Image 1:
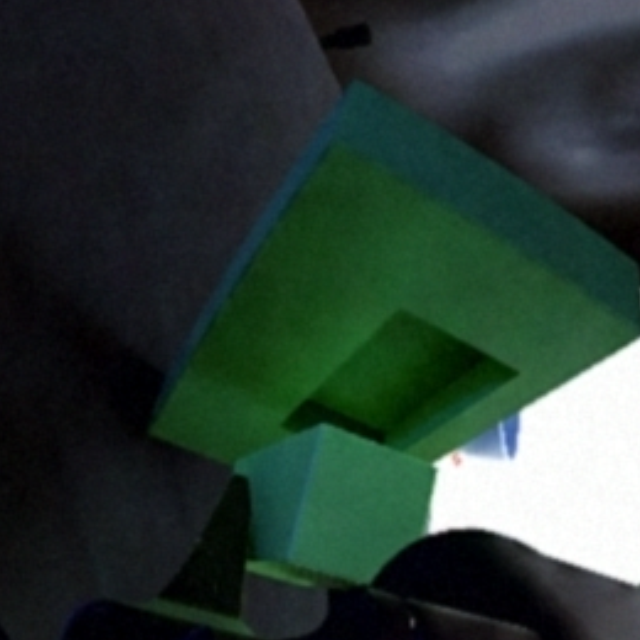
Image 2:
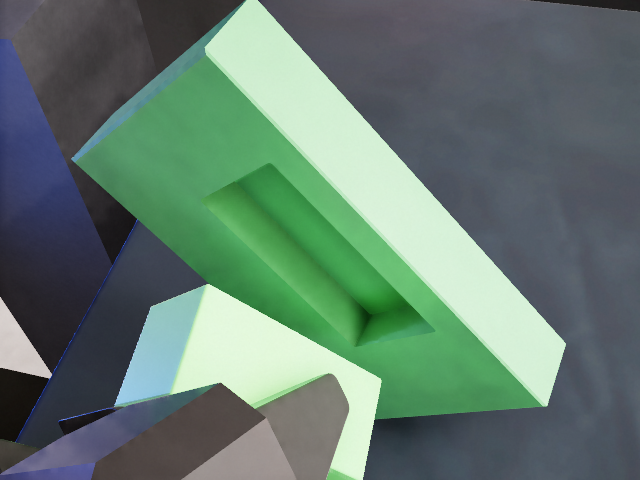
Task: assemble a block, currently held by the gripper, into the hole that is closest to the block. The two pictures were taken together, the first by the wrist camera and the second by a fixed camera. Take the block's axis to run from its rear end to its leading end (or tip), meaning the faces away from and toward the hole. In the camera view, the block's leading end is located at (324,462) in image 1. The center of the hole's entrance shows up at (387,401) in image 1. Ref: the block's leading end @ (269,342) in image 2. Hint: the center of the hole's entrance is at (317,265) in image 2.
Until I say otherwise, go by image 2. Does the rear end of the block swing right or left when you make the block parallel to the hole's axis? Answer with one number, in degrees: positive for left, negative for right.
13.9
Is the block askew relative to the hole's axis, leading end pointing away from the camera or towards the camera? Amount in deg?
4.0 degrees towards
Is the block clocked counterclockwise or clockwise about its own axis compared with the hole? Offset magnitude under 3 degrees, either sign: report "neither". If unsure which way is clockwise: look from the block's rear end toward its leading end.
neither
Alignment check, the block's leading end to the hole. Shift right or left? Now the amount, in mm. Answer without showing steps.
1 mm right
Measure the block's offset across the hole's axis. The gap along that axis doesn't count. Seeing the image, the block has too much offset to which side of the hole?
The left
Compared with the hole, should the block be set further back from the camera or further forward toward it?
Further forward
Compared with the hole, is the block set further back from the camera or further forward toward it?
Further back
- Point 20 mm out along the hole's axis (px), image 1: (376,468)
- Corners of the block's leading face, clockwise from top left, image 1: (235,459), (322,421), (440,467), (326,490)
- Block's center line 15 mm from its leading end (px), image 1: (309,521)
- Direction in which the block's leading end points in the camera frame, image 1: [0.23, -0.95, 0.22]
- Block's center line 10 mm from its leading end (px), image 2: (259,377)
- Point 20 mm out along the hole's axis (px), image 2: (284,322)
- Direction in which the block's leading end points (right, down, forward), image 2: [0.22, -0.84, 0.49]
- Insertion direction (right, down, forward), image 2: [0.42, -0.71, 0.56]
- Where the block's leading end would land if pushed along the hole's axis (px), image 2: (303,284)
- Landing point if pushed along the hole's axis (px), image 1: (339,391)
